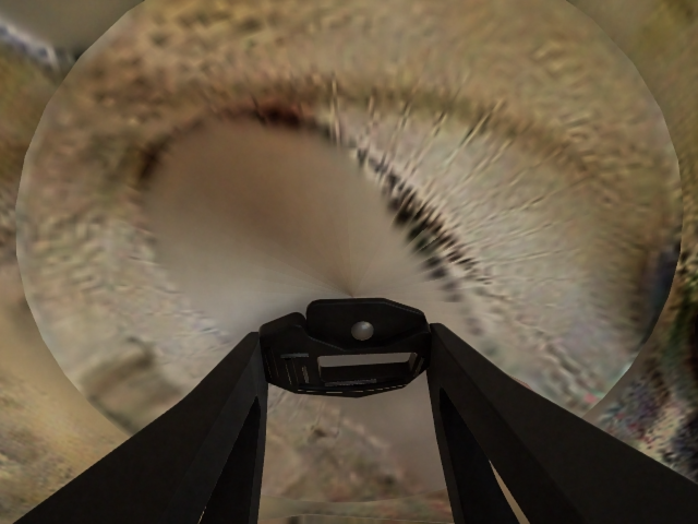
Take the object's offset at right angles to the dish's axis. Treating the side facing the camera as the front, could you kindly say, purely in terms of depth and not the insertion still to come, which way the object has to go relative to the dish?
Toward the front
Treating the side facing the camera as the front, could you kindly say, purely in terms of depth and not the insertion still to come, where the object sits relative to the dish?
Behind it
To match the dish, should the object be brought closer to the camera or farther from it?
Closer
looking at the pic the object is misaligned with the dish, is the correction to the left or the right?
to the right
